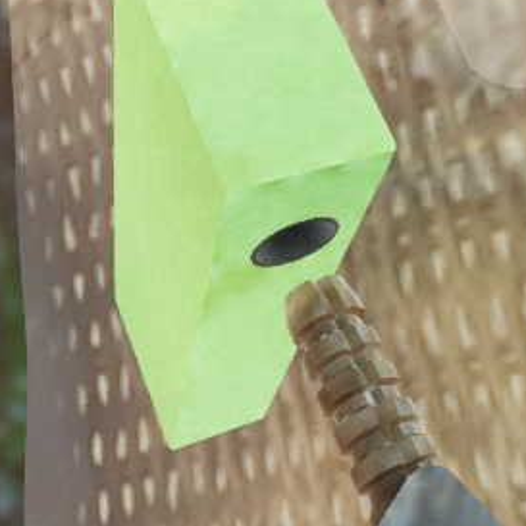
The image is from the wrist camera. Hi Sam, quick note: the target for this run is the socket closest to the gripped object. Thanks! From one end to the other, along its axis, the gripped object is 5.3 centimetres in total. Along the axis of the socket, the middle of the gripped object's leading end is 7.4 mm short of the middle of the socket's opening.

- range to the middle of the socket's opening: 11.0 cm
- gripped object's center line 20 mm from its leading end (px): (384, 444)
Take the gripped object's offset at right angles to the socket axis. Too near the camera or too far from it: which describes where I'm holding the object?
Too near the camera.
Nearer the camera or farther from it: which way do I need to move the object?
Farther from it.
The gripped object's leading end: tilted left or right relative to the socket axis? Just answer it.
left
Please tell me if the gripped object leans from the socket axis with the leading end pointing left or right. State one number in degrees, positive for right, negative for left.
-2
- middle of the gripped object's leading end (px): (311, 290)
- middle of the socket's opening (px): (295, 243)
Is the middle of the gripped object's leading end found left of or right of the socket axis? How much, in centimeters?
left, 0.05 cm
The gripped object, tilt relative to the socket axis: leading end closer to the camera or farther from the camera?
farther
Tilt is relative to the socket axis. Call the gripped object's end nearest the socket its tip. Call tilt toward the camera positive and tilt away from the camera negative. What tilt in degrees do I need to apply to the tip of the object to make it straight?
+6°
